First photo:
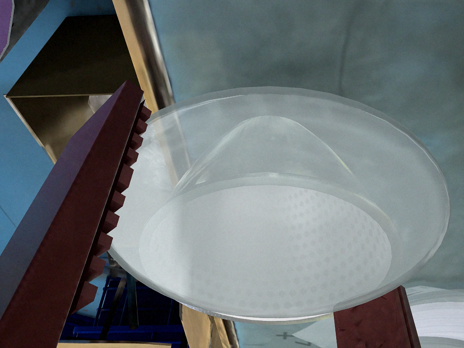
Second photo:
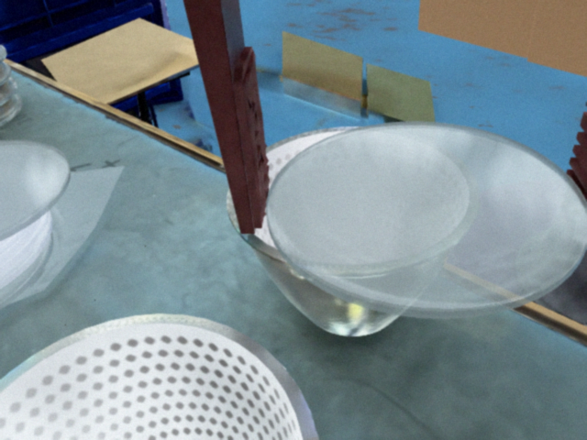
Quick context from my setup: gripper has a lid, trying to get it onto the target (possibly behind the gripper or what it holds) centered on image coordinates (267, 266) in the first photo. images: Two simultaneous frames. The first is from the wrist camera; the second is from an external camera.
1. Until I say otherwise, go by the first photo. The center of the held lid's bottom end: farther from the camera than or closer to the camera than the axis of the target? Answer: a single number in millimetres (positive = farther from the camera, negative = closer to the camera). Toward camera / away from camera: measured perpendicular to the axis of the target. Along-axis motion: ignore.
-25
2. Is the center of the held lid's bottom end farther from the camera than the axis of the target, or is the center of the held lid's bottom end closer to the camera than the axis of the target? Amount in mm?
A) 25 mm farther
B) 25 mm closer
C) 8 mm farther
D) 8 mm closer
B
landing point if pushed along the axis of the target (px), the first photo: (265, 213)
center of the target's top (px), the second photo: (350, 186)
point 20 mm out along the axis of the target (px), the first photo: (267, 330)
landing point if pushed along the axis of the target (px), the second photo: (418, 217)
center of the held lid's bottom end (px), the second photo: (419, 202)
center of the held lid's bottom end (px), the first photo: (265, 229)
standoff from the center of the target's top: 5 mm
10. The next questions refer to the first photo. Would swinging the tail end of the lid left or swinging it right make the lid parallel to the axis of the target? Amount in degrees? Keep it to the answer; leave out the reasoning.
0.1 deg right
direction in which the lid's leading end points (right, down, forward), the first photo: [0.06, -0.71, 0.70]
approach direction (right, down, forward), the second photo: [0.07, 0.78, 0.62]
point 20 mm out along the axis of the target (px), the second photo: (349, 129)
